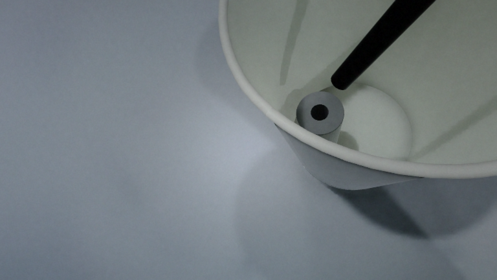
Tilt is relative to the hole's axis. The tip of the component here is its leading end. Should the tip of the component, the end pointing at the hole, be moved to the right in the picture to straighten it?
Yes
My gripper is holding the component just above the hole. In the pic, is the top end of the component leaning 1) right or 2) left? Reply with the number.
1
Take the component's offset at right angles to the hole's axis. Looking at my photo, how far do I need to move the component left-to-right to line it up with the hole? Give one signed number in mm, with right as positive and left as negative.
-4.8 mm
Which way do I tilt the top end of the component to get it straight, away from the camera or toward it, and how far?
Toward the camera, 11 degrees
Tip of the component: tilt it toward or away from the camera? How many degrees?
Away, 11°
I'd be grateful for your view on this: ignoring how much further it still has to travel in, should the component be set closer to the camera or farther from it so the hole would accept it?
farther
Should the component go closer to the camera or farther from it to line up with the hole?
Farther
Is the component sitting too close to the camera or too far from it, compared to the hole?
Too close
